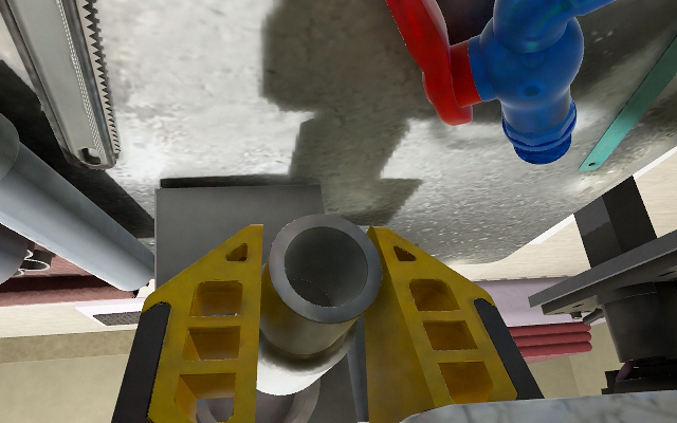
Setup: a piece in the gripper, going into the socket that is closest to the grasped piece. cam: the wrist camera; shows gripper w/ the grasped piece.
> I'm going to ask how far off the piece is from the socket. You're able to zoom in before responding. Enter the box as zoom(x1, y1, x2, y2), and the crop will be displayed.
zoom(160, 183, 400, 423)
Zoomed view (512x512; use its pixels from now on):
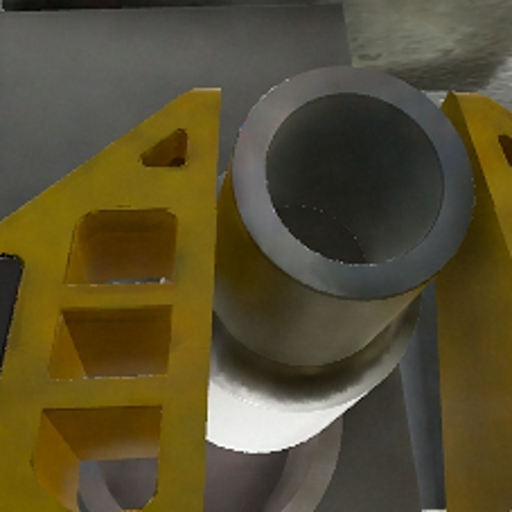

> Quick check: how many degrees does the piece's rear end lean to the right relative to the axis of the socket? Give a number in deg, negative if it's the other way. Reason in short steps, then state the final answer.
Leading end at [259, 339]
50 mm back along its center line: [305, 261]
If it were straight, that would be at [304, 286]
The difference has a component of 0.9 px to the right
At about 6.58 px/mm, that's 0.9 / 6.58 = 0.1 mm
Its rear end leans asin(0.1 / 50) = 0° that way
Answer: 0

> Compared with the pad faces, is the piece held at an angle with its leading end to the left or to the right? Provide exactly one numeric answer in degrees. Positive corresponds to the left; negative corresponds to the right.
3

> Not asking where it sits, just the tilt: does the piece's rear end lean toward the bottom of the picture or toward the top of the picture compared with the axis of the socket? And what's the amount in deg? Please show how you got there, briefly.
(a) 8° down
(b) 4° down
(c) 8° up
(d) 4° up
Leading end at [259, 339]
50 mm back along its center line: [305, 261]
If it were straight, that would be at [304, 286]
The difference has a component of 25.6 px toward the top of the picture
At about 6.65 px/mm, that's 25.6 / 6.65 = 3.8 mm
Its rear end leans asin(3.8 / 50) = 4° that way, so its leading end points toward the bottom of the picture
Answer: d

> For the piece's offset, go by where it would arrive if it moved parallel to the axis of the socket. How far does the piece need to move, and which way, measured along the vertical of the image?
14.8 mm toward the bottom

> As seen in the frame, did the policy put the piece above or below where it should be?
Above
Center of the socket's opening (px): [210, 420]
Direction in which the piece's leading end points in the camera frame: [-0.24, 0.48, 0.84]
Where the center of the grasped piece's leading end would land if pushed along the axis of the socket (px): [257, 341]
